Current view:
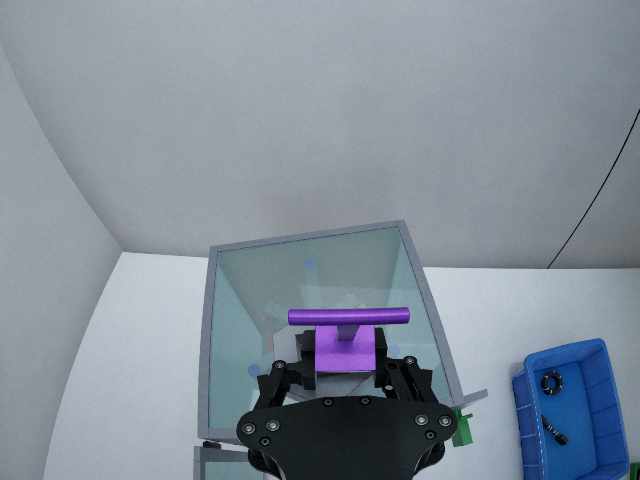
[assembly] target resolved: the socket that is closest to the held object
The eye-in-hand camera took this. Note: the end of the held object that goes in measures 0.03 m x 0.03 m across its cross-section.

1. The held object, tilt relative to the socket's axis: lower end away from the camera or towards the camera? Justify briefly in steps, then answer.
Lower end at [343, 347]
50 mm back along its center line: [346, 337]
If it were straight, that would be at [342, 311]
The difference has a component of 24.5 px towards the camera
At about 2.0 px/mm, that's 24.5 / 2.0 = 12.2 mm
Its upper end leans asin(12.2 / 50) = 14° that way, so its lower end points away from the camera
Answer: away
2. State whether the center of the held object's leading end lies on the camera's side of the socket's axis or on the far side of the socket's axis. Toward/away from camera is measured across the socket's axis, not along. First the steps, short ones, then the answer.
Lower end at [343, 347], socket at [322, 353]
Gap along the axis ≈ 11.4 mm
Pushed straight in, it lands at [343, 353]
Its miss has a component of 3.1 px towards the camera
Scale that way ≈ 1.46 px/mm
Offset = 3.1 / 1.46 = 2.1 mm
Answer: camera's side
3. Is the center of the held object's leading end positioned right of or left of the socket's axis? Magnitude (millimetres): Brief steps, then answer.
Lower end at [343, 347], socket at [322, 353]
Gap along the axis ≈ 11.4 mm
Pushed straight in, it lands at [343, 353]
Its miss has a component of 21.2 px right
Scale that way ≈ 1.58 px/mm
Offset = 21.2 / 1.58 = 13.4 mm
Answer: 13.4 mm right
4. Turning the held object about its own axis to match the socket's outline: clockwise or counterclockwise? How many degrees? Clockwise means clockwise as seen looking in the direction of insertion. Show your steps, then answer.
Across its lower end, its midline runs from [318, 347] to [368, 347]
Matched to the socket, that would run from [318, 351] to [367, 343]
So it's rolled about 9° clockwise
Answer: 9° counterclockwise
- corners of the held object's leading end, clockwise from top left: [318, 323], [367, 323], [368, 371], [318, 372]
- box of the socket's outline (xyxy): [294, 327, 351, 380]
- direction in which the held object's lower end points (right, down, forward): [0.05, 0.43, 0.90]
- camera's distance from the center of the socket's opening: 20.1 cm
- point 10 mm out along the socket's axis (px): [321, 348]
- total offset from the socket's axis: 13.6 mm
